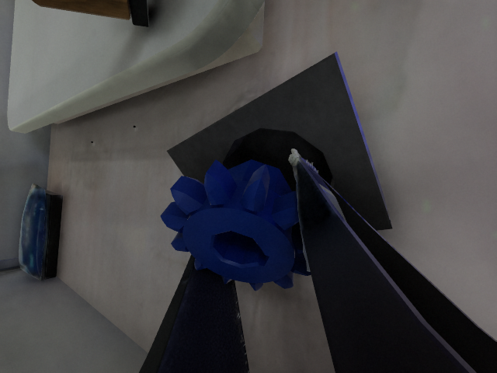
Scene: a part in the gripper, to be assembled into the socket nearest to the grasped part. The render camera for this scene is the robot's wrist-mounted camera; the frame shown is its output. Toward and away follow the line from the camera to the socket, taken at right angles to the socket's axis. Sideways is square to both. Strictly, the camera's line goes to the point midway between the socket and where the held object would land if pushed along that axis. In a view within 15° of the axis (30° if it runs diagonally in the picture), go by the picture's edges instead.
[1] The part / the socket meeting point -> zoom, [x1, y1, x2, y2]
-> [120, 60, 370, 310]
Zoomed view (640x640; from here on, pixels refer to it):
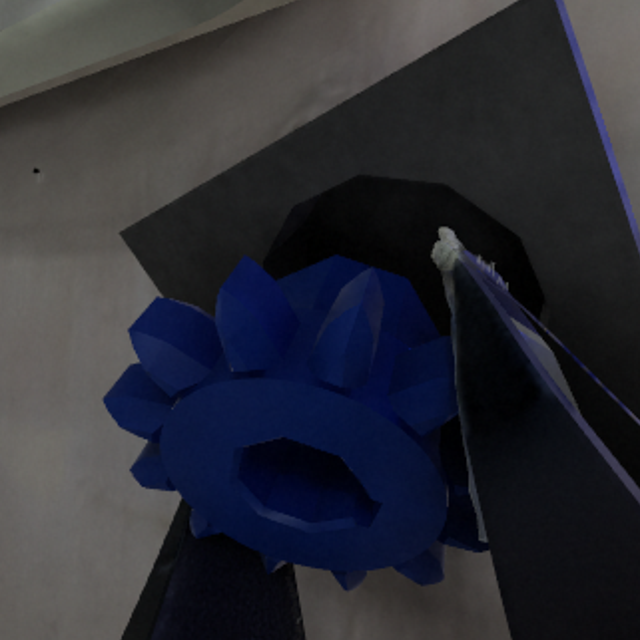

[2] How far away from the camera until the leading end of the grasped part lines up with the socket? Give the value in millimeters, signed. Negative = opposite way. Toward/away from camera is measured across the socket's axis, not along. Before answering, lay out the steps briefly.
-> Leading end at (349, 332), socket at (392, 317)
Gap along the axis ≈ 4.1 mm
Pushed straight in, it lands at (357, 318)
Its miss has a component of 18.1 px away from the camera
Scale that way ≈ 4.99 px/mm
Offset = 18.1 / 4.99 = 3.6 mm
Answer: -3.6

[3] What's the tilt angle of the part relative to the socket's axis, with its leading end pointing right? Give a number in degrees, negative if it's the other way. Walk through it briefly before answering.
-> Leading end at (349, 332)
30 mm back along its center line: (297, 488)
If it were straight, that would be at (263, 471)
The difference has a component of 38.1 px right
At about 8.76 px/mm, that's 38.1 / 8.76 = 4.3 mm
Its tail end leans asin(4.3 / 30) = 8° that way, so its leading end points left
Answer: -8
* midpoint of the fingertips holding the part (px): (335, 379)
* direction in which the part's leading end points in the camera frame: [0.23, -0.59, 0.78]
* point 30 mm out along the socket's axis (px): (323, 450)
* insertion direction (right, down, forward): [0.36, -0.52, 0.77]
